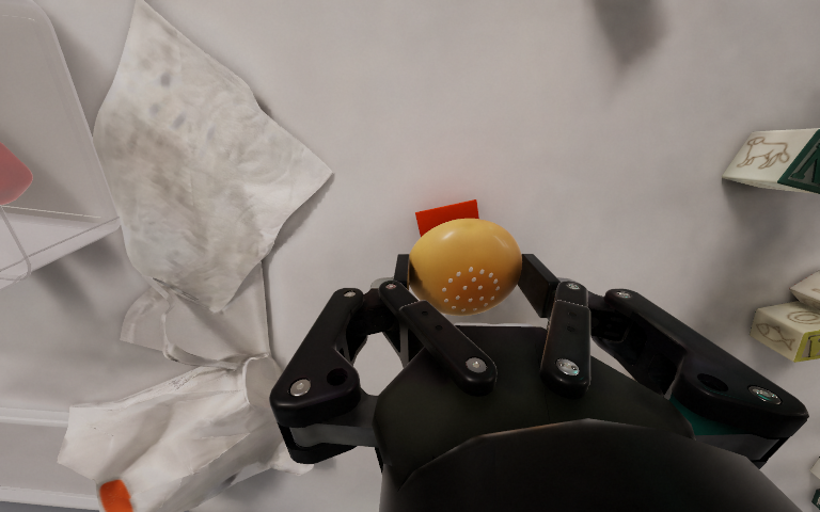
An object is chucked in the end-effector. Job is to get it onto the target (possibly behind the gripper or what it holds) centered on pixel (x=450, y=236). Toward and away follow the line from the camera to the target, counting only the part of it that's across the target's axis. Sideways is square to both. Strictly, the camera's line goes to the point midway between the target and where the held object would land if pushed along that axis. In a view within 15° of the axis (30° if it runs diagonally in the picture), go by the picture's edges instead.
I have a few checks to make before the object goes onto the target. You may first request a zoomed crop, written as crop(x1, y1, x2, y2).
crop(340, 180, 530, 370)
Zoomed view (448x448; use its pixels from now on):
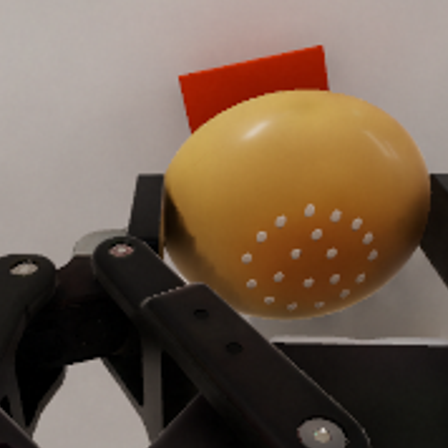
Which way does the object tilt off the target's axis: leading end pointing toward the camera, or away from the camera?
toward
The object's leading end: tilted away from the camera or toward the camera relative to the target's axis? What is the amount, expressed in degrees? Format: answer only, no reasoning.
toward, 11 deg
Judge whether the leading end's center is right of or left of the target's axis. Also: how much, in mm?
right, 0.8 mm
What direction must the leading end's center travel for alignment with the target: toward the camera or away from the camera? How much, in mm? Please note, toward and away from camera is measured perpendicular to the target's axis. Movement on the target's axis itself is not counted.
toward, 21.6 mm
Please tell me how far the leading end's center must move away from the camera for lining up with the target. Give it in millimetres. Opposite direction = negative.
-21.6
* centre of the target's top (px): (262, 131)
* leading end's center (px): (290, 209)
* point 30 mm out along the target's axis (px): (275, 173)
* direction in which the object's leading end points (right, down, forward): [0.01, -0.56, 0.83]
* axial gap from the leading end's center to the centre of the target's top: 8.1 mm
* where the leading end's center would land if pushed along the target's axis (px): (286, 197)
